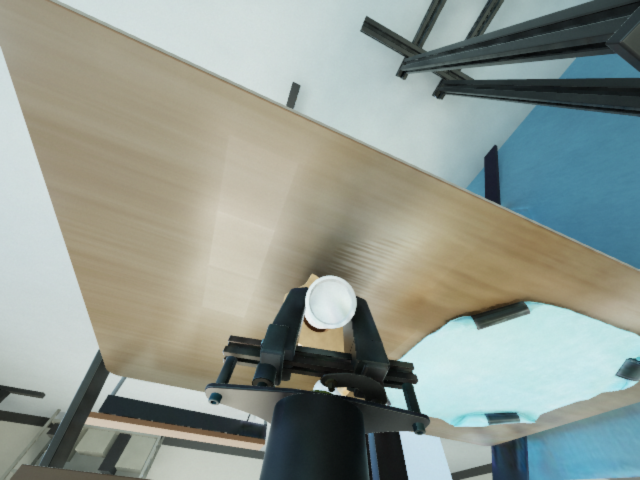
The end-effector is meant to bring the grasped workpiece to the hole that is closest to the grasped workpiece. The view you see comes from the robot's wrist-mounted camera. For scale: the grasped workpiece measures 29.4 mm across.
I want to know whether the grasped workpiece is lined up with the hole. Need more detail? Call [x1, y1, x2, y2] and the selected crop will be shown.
[260, 250, 360, 350]
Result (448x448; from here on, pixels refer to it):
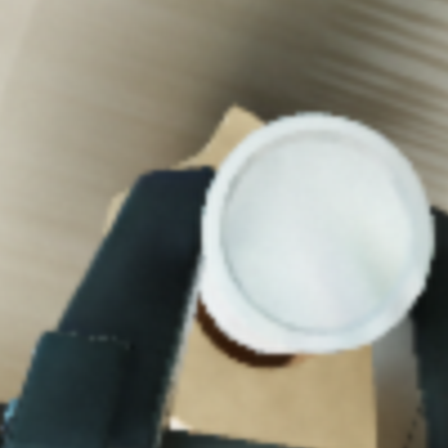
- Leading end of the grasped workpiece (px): (280, 263)
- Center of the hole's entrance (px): (270, 278)
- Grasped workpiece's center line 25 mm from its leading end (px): (296, 249)
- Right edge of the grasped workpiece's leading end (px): (363, 264)
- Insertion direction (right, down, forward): [-0.17, 0.42, 0.89]
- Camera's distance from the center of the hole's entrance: 18.8 cm

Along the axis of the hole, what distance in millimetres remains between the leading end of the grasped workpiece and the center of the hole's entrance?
Unclear from nearly end-on: about 2 to 22 mm. A look from the side would settle it.
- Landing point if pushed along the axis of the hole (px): (275, 267)

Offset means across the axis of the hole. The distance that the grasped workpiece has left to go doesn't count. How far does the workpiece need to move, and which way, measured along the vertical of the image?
2 mm toward the bottom

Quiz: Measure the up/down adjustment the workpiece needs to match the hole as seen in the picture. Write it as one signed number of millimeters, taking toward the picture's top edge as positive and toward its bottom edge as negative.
-2 mm

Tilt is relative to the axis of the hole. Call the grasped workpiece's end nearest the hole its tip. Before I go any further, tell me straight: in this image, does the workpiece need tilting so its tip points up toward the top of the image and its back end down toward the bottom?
No

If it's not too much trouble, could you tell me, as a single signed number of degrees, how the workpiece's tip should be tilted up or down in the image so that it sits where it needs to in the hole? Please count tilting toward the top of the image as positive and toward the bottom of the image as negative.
-4°

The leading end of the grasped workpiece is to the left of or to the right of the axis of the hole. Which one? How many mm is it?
Right, 1 mm
